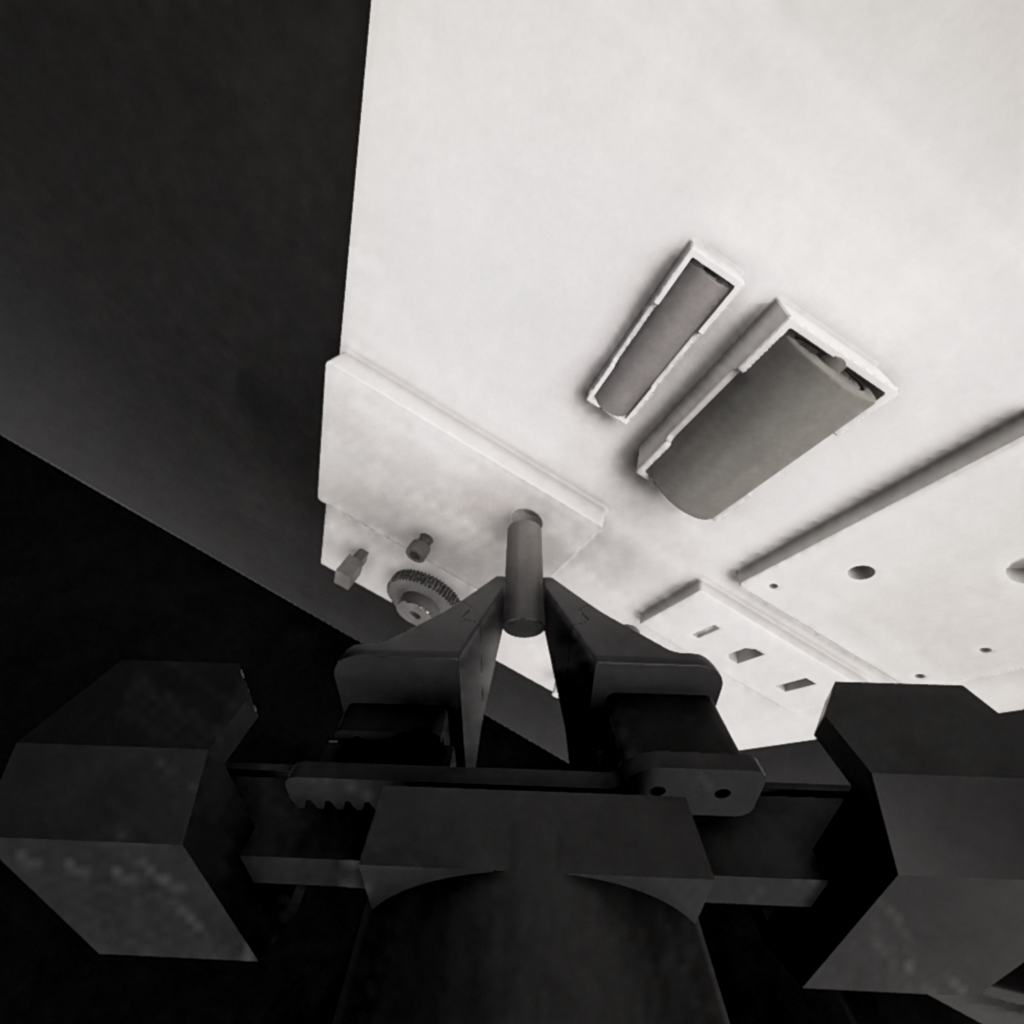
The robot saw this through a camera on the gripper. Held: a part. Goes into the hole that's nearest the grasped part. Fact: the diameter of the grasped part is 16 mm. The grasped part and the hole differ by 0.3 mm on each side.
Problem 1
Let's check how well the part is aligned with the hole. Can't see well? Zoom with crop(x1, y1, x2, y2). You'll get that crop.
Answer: crop(390, 420, 610, 640)
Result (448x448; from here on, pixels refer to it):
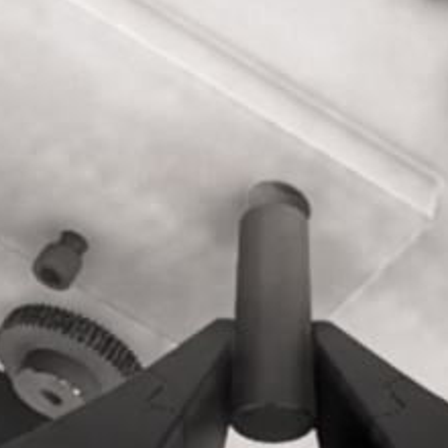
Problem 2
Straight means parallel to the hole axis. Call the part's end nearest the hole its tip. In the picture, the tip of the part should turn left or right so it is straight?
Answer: right
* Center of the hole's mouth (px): (278, 206)
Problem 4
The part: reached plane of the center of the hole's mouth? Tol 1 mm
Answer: No
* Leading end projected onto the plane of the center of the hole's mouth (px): (294, 177)
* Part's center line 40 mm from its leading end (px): (272, 381)
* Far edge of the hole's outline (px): (269, 226)
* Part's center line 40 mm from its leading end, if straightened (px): (213, 365)
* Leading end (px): (273, 224)
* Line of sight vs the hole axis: 46°
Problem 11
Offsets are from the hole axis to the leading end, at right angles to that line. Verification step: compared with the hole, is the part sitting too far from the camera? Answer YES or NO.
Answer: NO
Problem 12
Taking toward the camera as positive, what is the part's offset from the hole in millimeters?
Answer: 11.6 mm
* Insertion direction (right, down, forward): [0.32, -0.64, 0.70]
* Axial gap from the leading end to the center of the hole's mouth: 17.3 mm
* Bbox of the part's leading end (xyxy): [239, 201, 308, 246]
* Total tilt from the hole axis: 17°
